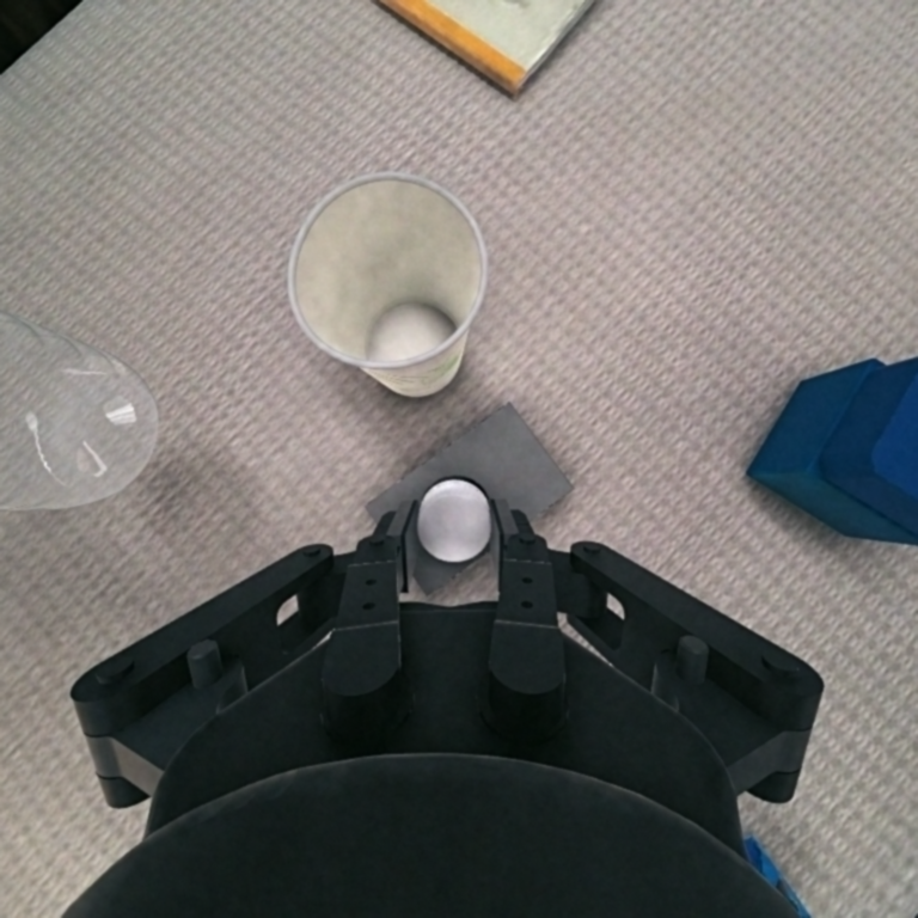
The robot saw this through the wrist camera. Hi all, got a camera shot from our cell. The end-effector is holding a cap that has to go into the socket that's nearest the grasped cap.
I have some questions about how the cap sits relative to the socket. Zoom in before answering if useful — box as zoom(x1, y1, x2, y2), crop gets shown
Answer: zoom(380, 430, 510, 560)
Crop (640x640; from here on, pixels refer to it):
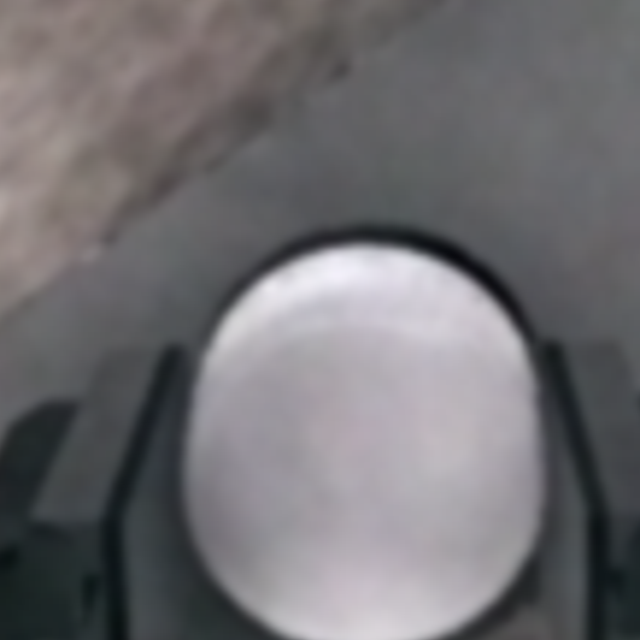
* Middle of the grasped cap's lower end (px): [367, 410]
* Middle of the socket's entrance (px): [371, 400]
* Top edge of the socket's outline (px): [371, 222]
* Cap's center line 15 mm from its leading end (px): [363, 474]
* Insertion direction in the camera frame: [0.01, 0.08, 1.00]
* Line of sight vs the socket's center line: 4°
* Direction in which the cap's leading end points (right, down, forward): [0.01, -0.21, 0.98]
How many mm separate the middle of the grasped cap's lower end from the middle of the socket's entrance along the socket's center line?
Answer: Hard to tell when looking along the axis: roughly 3 to 22 mm. A side view would settle it.
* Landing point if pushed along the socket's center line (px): [369, 404]
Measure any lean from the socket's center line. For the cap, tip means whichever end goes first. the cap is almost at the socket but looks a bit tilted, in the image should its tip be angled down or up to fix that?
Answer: its tip should be angled down.
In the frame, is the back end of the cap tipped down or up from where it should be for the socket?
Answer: down
